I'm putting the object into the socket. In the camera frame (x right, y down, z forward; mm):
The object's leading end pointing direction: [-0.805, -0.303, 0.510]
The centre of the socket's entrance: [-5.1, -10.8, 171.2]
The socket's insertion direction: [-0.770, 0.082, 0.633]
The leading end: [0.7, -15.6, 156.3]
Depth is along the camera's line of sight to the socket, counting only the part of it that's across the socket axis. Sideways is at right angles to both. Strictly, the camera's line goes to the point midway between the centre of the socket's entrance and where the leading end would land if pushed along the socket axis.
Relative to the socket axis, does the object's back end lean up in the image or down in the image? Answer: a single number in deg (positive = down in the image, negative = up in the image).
+23

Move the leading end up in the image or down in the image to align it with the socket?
Down

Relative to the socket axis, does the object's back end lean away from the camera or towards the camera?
Away

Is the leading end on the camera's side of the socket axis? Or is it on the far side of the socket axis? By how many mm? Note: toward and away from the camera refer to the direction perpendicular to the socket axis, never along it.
7 mm to the camera's side
